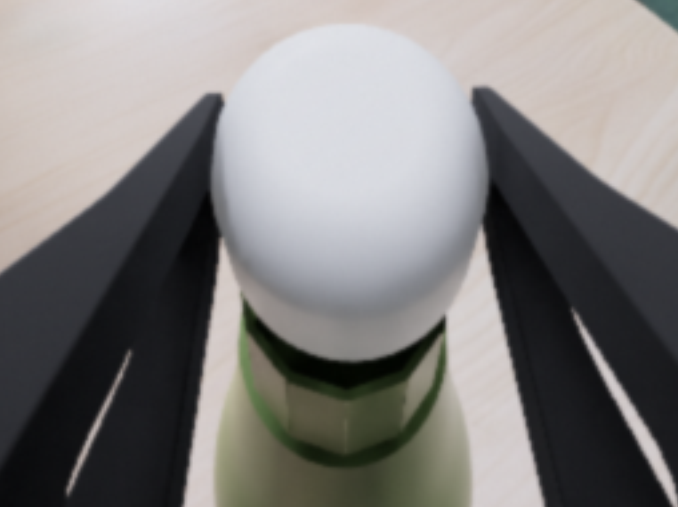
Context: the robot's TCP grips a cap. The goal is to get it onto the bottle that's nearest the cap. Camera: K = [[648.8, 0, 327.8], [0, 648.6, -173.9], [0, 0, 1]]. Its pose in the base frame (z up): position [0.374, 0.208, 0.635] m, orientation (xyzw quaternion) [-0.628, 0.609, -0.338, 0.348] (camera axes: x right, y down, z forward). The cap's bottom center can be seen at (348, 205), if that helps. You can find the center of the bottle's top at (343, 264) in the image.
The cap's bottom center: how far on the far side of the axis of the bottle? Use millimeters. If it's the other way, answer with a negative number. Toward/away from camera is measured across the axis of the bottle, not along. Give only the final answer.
5.4
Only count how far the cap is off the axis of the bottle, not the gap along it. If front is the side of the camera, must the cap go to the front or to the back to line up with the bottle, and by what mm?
To the front, 5.4 mm.
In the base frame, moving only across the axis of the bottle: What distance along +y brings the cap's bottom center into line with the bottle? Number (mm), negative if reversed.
0.7
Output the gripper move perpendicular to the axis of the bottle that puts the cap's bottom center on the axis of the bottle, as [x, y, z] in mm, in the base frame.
[-5.4, 0.7, 0.0]
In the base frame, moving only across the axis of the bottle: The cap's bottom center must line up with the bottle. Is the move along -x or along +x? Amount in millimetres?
-x, 5.4 mm
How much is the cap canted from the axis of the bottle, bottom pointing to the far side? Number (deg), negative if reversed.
6
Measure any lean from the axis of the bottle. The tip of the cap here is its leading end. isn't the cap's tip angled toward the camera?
no
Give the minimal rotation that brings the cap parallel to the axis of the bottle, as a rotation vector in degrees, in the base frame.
[1, 6, 0]
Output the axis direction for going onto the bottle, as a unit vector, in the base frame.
[0.00, 0.00, -1.00]
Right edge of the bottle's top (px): (451, 270)
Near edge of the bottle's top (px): (339, 401)
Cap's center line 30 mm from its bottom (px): (350, 119)
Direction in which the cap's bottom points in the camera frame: [0.01, 0.79, 0.62]
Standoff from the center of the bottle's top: 8.9 mm
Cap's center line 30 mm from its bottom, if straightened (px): (352, 99)
